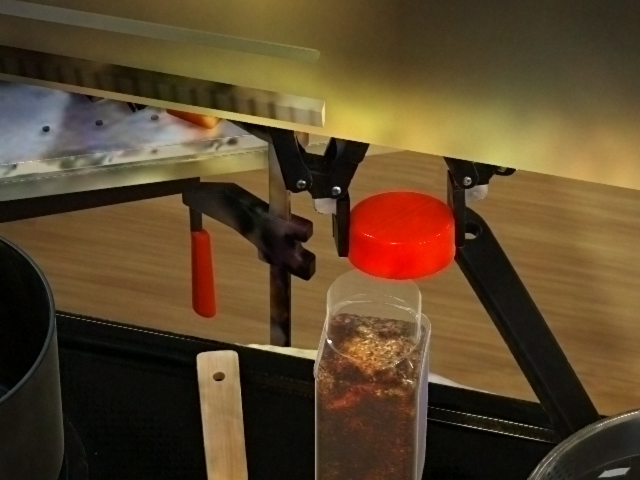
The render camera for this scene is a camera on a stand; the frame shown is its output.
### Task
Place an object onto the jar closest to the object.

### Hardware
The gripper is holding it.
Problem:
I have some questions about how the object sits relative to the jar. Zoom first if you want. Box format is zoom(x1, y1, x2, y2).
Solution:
zoom(260, 150, 540, 430)
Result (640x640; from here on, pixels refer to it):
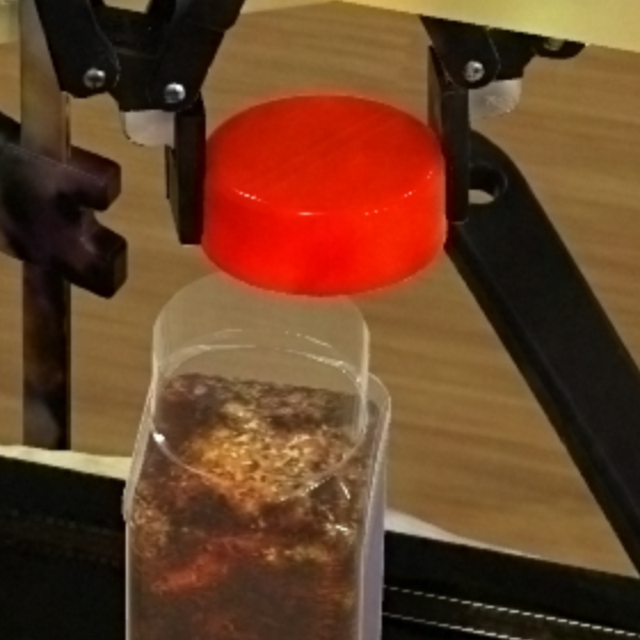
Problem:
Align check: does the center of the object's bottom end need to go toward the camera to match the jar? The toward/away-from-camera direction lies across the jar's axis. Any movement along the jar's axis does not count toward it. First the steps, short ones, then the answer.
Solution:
Bottom at x=322, y=232, jar at x=261, y=340
Gap along the axis ≈ 27.8 mm
Pushed straight on, it lands at x=318, y=320
Its miss has a component of 22.1 px away from the camera
Scale that way ≈ 2.95 px/mm
Offset = 22.1 / 2.95 = 7.5 mm
So: yes
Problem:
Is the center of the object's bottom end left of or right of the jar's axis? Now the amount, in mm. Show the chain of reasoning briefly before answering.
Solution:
Bottom at x=322, y=232, jar at x=261, y=340
Gap along the axis ≈ 27.8 mm
Pushed straight on, it lands at x=318, y=320
Its miss has a component of 56.7 px right
Scale that way ≈ 4.29 px/mm
Offset = 56.7 / 4.29 = 13.2 mm
So: right, 13.2 mm
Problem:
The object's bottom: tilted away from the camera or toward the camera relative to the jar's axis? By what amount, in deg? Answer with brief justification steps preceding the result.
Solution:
If it were straight, the object would be seen about 48° from end-on
It's seen about 59° from end-on
Its rear end leans 59 - 48 = 11° away from the camera, so its bottom points toward the camera
So: toward, 11°
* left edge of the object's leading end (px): x=198, y=232
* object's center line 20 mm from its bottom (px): x=322, y=157
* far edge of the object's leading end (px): x=325, y=169
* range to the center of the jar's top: 133.7 cm
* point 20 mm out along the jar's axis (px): x=263, y=277
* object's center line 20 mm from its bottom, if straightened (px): x=325, y=168
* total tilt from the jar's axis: 12°
